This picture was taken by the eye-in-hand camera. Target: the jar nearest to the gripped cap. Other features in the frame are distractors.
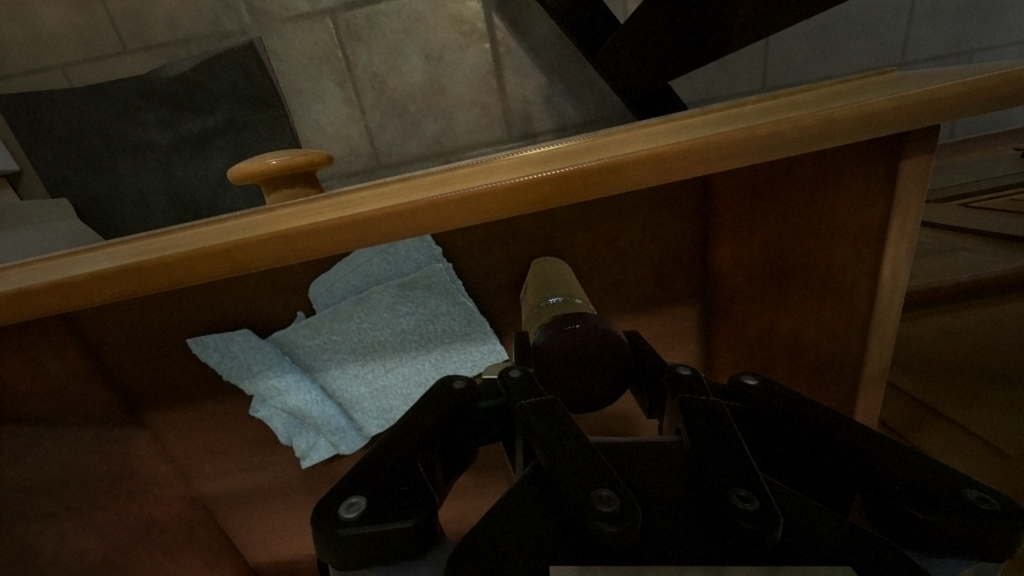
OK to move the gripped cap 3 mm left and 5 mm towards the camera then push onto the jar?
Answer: Not yet. That move goes the wrong way. Shift the gripped cap 3 mm left and 5 mm away from the camera. Then push it straight on.
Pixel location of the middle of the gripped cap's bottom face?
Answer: (577, 356)
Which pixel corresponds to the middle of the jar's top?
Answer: (565, 343)
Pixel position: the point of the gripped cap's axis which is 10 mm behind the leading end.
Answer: (581, 369)
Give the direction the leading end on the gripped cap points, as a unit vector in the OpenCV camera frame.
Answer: [-0.01, -0.37, 0.93]
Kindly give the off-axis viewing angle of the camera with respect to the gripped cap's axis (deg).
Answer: 34 degrees
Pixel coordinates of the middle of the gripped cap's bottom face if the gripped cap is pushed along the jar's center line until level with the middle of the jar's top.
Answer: (569, 334)
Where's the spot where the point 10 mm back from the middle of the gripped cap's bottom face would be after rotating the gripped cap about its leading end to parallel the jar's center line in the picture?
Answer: (581, 369)
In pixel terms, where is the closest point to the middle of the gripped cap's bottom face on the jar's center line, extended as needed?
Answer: (573, 366)
